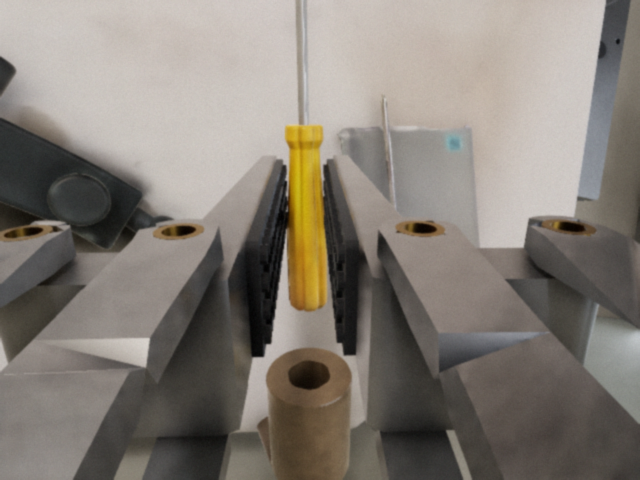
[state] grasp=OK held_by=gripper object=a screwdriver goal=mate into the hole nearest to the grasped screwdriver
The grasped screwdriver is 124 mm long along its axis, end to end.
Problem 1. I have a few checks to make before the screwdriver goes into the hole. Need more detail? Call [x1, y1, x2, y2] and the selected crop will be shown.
[150, 160, 460, 470]
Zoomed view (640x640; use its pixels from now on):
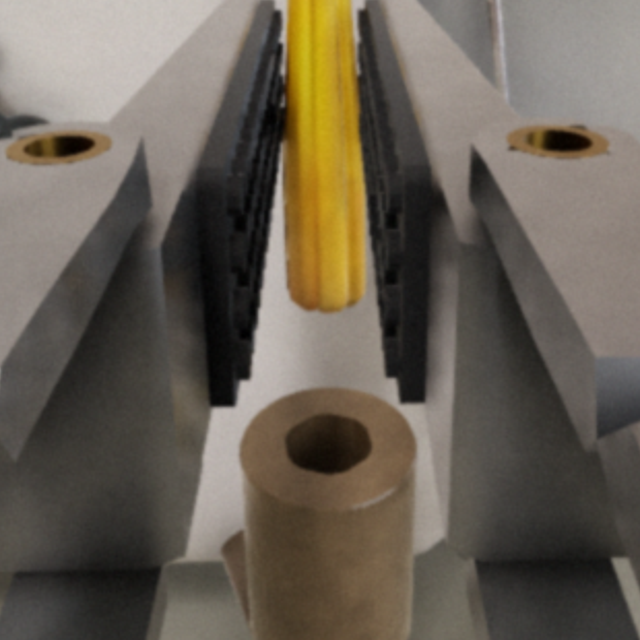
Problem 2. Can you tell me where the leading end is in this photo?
(326, 300)
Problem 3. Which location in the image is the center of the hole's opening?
(328, 442)
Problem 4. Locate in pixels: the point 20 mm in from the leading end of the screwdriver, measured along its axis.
(323, 183)
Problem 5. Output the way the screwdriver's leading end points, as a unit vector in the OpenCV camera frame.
[0.01, 0.95, 0.32]
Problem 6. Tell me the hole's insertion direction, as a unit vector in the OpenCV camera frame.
[0.00, 0.91, 0.41]
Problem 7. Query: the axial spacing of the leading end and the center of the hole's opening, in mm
28.8
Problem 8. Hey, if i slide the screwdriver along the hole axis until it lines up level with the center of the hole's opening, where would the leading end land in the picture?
(328, 441)
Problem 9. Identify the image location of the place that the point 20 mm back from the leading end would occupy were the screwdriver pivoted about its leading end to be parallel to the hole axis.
(324, 188)
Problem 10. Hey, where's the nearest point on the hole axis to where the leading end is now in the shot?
(326, 301)
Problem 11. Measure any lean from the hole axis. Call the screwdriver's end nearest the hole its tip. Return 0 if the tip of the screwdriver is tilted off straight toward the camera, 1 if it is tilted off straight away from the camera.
0
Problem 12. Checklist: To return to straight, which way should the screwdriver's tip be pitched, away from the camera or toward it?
The tip should be pitched 6° away from the camera.
